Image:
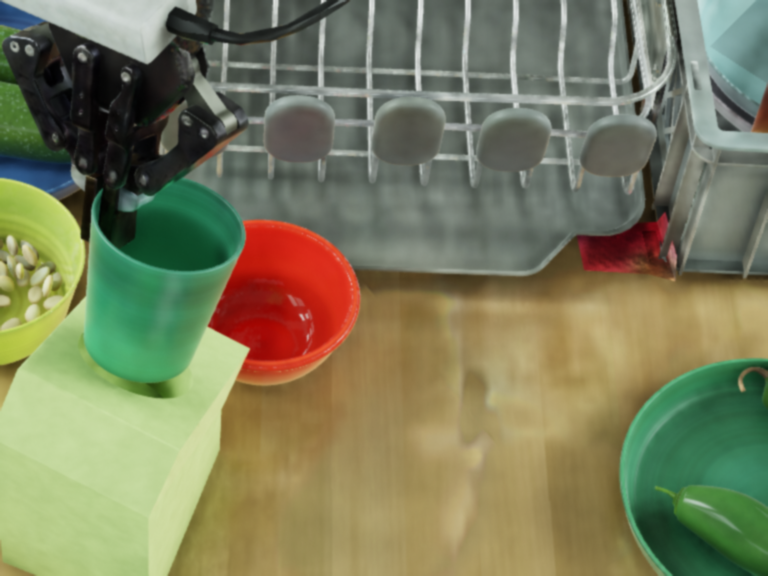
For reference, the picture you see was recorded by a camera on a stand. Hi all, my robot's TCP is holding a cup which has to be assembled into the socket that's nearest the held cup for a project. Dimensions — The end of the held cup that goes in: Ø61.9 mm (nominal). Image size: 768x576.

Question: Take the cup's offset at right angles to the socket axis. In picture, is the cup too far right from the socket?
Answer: No
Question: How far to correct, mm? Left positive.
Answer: -2.1 mm
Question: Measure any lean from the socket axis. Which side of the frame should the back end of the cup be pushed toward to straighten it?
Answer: Right
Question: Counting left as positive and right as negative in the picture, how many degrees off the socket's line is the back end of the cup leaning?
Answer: 7°
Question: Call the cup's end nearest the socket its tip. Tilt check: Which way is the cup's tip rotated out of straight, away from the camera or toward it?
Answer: The tip is rotated 14° away from the camera.
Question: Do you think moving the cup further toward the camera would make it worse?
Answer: Yes
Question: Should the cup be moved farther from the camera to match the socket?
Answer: Yes
